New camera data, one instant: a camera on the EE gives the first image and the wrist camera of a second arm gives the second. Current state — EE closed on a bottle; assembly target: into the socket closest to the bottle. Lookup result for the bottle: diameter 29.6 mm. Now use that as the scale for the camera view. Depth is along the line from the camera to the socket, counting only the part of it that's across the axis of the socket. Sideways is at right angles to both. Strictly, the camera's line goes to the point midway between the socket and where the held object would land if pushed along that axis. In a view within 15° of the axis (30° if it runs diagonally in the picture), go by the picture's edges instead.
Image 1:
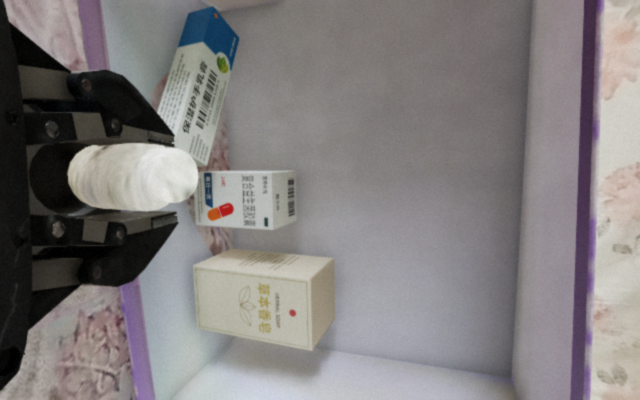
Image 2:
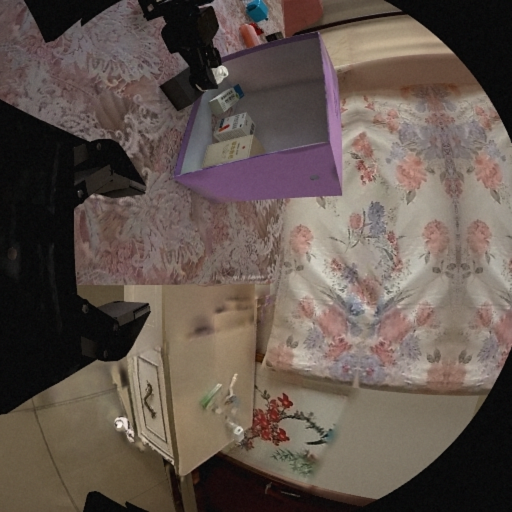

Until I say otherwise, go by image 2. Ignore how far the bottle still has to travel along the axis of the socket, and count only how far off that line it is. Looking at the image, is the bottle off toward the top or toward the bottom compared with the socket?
It's off toward the bottom of the image.
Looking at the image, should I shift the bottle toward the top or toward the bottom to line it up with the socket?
Shift it toward the top of the image.
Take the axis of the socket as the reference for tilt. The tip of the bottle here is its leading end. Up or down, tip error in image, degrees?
Down 5°
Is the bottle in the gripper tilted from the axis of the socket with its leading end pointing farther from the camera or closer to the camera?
farther
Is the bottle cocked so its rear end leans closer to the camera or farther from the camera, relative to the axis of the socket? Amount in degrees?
2° closer
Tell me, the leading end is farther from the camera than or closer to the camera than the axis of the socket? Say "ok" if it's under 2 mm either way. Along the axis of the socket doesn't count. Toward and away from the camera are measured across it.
farther
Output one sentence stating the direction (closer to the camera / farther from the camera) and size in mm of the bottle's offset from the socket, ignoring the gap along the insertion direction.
The bottle is 4 mm farther from the camera.
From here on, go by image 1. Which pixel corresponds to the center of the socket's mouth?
[75, 176]
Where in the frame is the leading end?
[100, 176]
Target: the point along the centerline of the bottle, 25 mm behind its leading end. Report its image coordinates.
[132, 176]
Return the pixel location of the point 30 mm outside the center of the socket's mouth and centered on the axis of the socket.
[119, 176]
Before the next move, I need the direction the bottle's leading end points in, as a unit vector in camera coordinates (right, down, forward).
[-0.87, -0.03, 0.50]
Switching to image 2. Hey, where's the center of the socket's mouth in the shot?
[196, 82]
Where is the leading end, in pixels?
[200, 84]
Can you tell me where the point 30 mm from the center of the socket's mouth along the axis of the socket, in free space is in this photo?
[209, 75]
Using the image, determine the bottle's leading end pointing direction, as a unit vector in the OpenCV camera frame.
[-0.80, 0.03, 0.60]
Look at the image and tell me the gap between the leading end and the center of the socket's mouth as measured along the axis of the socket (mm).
3
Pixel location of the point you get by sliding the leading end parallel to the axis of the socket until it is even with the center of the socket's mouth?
[199, 85]
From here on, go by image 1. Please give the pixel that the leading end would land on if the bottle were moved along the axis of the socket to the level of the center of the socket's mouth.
[96, 176]
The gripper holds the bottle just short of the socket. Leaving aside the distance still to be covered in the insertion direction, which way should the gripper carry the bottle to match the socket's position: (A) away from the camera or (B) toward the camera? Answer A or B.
B
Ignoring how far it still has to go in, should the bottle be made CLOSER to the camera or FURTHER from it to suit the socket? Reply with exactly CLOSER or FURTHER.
CLOSER
